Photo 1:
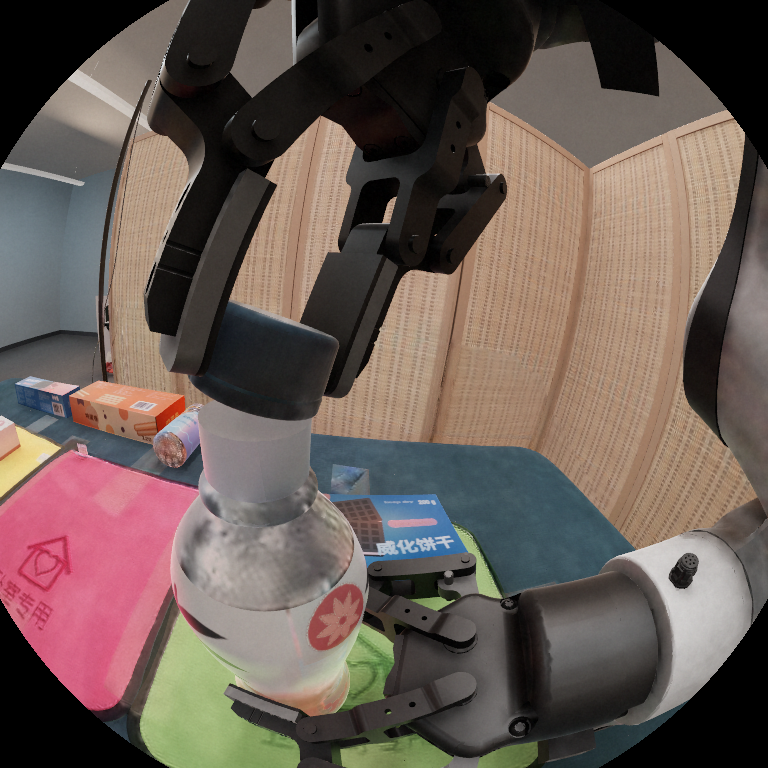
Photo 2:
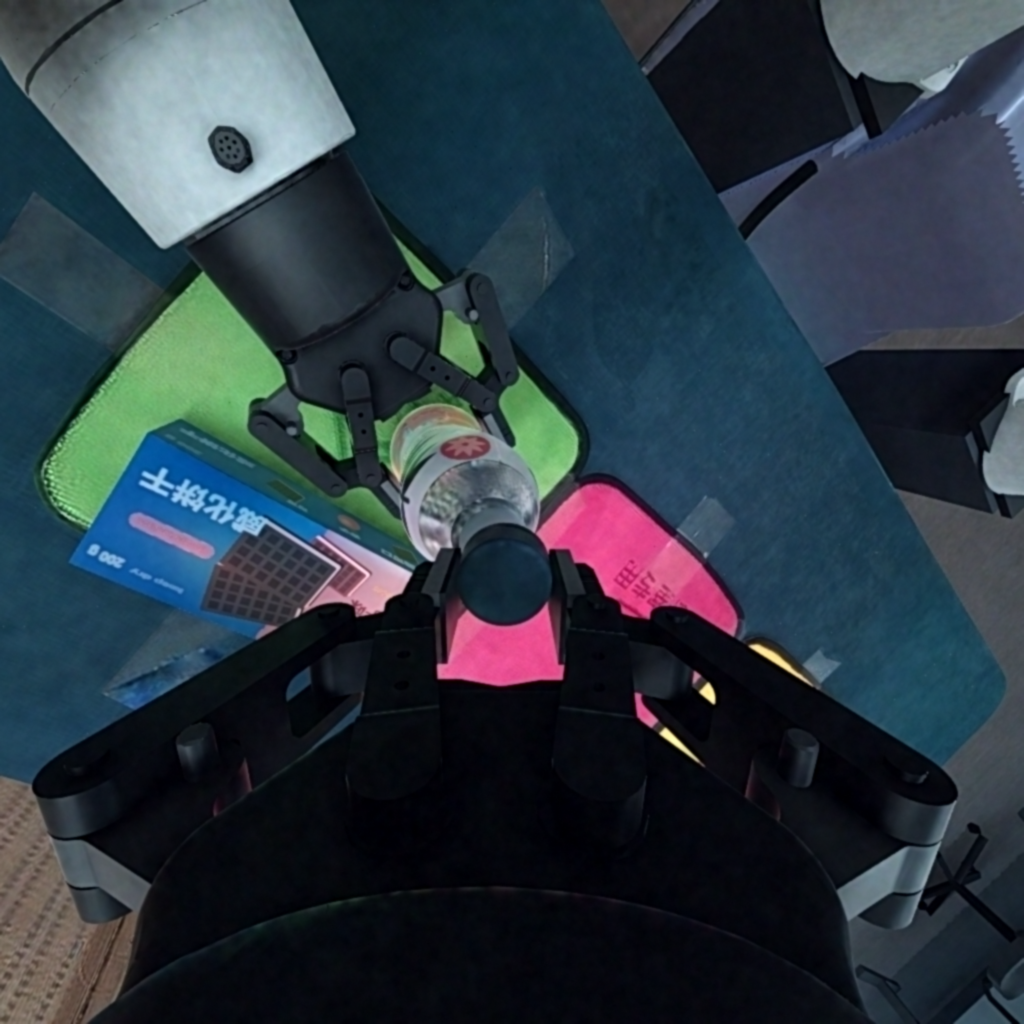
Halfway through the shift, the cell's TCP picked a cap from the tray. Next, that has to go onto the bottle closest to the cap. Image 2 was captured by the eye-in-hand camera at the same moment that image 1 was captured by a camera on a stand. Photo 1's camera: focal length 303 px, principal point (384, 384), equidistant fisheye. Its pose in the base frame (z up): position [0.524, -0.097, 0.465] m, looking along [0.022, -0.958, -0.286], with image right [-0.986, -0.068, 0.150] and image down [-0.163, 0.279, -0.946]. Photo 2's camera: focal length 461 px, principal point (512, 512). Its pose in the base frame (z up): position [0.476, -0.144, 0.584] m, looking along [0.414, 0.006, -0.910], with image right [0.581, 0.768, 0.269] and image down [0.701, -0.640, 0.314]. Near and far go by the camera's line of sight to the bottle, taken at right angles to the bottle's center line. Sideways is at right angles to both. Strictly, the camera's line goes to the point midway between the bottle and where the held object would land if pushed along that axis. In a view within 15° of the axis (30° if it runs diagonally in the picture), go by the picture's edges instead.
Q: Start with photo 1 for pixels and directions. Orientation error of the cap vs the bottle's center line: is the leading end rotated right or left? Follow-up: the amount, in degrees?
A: Left, 15.6°
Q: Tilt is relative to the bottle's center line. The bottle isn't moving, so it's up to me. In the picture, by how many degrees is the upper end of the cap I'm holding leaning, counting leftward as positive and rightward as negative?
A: -15.6°
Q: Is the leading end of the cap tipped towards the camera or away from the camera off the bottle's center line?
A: Towards
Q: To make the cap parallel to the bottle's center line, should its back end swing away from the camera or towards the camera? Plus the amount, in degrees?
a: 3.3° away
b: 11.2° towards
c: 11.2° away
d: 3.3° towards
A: d
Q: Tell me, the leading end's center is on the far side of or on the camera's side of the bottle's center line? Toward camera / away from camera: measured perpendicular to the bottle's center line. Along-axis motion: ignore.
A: Far side
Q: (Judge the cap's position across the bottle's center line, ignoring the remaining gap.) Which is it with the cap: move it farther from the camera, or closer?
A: Move it closer to the camera, 1.5 mm.
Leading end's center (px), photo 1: (252, 390)
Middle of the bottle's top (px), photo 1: (254, 412)
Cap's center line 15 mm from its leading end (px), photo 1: (273, 327)
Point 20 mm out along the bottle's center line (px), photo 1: (257, 325)
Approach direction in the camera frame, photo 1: [-0.15, 0.95, 0.29]
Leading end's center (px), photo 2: (505, 564)
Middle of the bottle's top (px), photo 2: (502, 555)
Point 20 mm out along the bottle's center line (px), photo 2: (517, 579)
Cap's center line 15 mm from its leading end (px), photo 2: (504, 582)
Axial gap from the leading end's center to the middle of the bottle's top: 4.9 mm
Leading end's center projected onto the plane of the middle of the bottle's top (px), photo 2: (501, 559)
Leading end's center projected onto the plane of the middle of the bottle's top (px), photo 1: (252, 410)
